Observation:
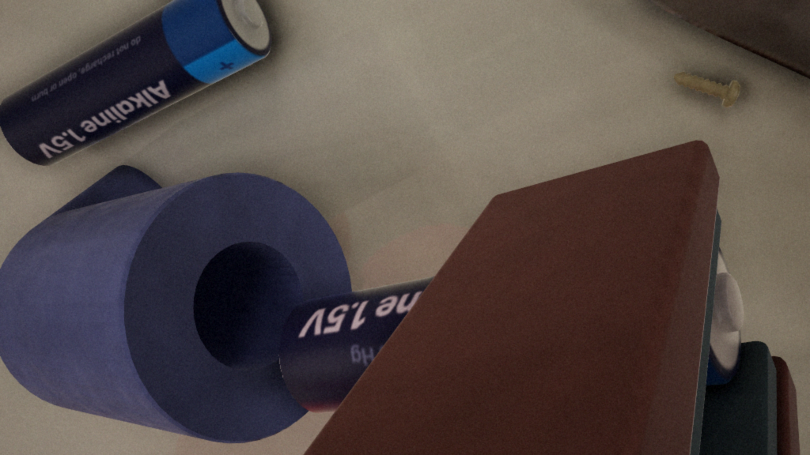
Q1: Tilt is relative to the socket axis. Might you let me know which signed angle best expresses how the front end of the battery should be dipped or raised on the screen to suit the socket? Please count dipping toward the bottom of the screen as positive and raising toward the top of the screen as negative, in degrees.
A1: -8°
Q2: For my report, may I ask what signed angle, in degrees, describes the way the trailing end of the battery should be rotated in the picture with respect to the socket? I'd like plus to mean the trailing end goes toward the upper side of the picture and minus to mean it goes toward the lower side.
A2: -8°
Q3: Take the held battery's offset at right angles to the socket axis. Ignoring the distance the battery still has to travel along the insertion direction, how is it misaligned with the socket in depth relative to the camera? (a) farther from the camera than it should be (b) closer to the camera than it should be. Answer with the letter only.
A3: a
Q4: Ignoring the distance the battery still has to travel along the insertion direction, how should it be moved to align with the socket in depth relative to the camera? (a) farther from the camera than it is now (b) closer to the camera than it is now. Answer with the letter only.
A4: b
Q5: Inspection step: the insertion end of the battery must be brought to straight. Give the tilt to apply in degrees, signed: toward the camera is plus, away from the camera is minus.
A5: -9°
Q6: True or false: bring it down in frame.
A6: False
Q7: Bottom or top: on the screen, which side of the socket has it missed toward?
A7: bottom
